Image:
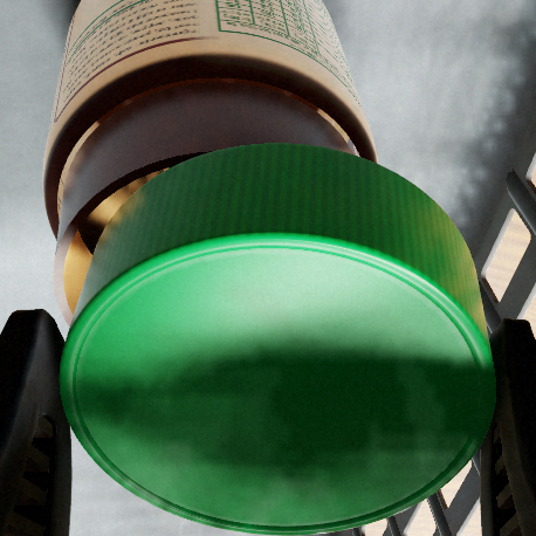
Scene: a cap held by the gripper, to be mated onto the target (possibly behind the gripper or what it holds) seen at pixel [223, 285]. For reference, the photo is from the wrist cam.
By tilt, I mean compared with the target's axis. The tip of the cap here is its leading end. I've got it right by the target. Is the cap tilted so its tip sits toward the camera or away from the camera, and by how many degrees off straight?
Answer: Tip away from the camera, 5°
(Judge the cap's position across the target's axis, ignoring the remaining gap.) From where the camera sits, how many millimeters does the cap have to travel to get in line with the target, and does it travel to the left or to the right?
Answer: 10.2 mm, to the left
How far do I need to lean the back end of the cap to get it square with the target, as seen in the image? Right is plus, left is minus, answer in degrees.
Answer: 8°
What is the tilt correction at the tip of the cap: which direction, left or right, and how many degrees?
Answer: Left, 8°
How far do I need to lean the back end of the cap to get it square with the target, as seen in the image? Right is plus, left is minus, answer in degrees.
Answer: 8°
